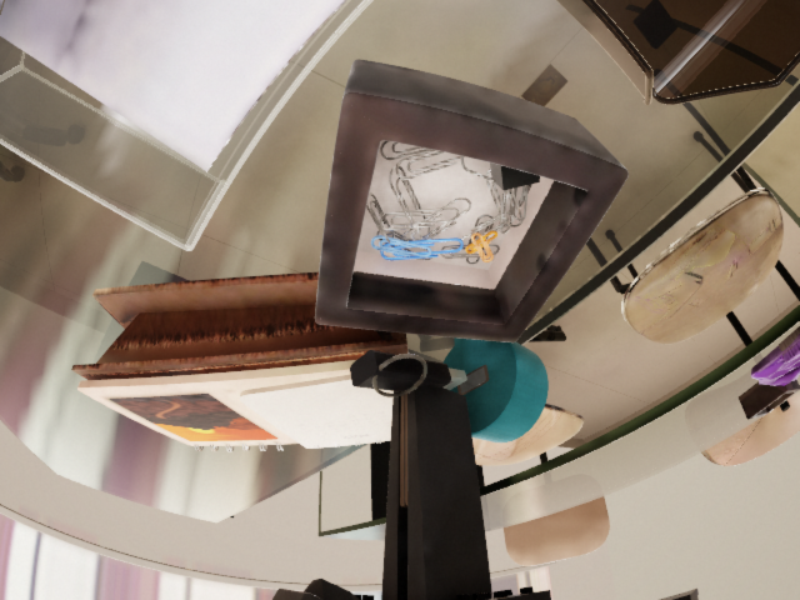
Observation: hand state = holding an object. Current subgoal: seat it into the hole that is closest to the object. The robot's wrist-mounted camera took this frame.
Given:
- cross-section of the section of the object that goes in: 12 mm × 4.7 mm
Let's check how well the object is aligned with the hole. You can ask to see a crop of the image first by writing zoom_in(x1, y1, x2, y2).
zoom_in(370, 300, 530, 460)
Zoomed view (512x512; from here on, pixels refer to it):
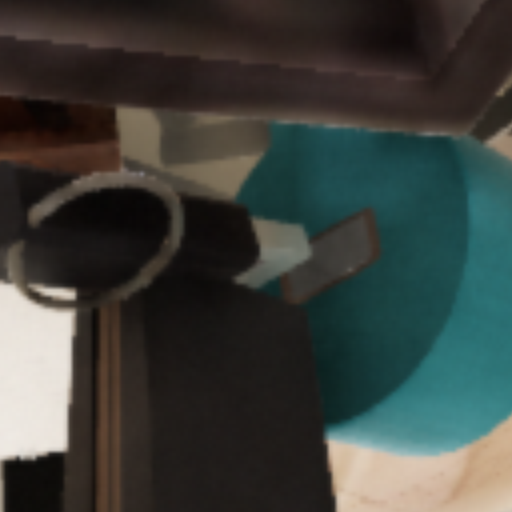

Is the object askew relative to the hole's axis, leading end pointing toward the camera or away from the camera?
Away

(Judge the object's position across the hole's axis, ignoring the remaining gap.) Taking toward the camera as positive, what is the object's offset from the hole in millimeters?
3.0 mm

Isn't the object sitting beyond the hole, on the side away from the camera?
No

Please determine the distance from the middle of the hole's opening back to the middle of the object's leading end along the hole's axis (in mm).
12.2 mm

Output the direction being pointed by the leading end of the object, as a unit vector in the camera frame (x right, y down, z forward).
[0.73, 0.23, 0.64]

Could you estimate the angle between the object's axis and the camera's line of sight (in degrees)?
39°

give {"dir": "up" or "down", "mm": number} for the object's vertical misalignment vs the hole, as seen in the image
{"dir": "down", "mm": 2.8}

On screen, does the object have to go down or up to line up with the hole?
Up

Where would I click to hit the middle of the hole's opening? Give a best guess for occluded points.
(327, 258)

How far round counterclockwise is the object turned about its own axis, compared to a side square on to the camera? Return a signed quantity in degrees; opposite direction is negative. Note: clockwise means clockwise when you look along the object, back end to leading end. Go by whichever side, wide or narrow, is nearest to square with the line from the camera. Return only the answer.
31

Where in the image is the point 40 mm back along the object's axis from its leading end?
(30, 227)

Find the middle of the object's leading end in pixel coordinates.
(273, 260)

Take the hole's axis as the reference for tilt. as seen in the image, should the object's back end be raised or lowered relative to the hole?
it should be raised.

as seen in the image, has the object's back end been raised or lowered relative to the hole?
it's been lowered.

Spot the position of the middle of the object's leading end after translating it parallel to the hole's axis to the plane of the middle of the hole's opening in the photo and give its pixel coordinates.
(335, 283)

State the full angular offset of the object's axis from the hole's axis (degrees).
12°
